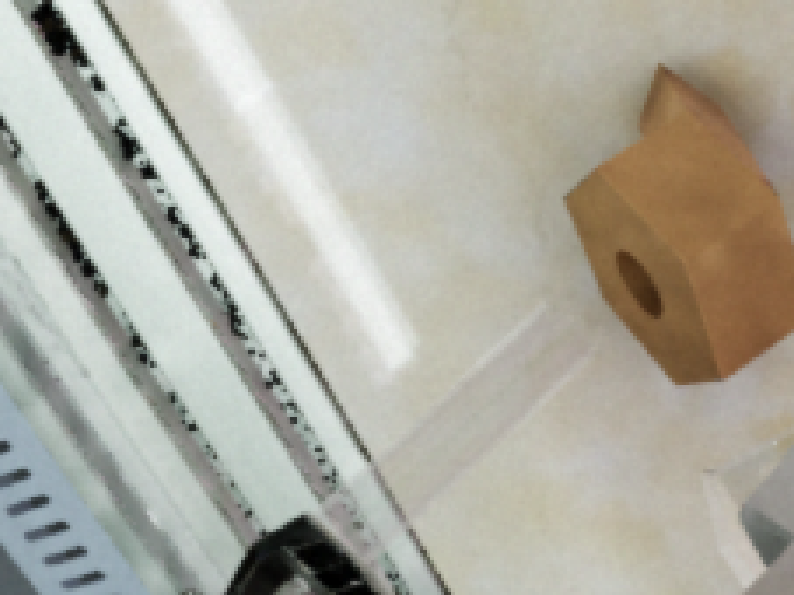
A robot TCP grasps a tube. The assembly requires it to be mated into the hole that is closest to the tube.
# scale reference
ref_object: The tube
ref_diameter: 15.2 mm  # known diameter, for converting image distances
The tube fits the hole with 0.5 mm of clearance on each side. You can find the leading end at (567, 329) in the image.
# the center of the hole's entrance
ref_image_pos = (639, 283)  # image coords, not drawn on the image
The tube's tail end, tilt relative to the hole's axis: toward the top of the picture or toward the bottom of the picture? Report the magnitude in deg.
11° down
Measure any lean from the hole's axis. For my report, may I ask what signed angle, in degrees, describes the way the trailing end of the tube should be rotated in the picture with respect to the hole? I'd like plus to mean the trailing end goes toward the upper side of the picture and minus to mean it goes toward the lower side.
+11°
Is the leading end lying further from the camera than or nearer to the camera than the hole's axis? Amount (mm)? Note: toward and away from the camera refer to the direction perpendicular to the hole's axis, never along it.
Hard to tell from this view: somewhere between 9 mm nearer and 0 mm. A closer look or another angle would help.
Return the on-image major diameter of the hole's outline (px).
78
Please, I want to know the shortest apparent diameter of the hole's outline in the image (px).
25
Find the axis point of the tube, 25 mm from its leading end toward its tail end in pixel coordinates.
(477, 414)
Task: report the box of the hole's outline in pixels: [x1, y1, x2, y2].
[616, 249, 662, 317]
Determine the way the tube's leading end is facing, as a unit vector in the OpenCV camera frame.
[0.75, -0.65, 0.08]
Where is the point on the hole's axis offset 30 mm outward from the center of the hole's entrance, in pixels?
(520, 360)
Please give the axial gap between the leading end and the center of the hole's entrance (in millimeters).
19
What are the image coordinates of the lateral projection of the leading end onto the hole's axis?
(564, 332)
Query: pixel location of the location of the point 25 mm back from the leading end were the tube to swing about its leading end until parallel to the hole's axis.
(463, 394)
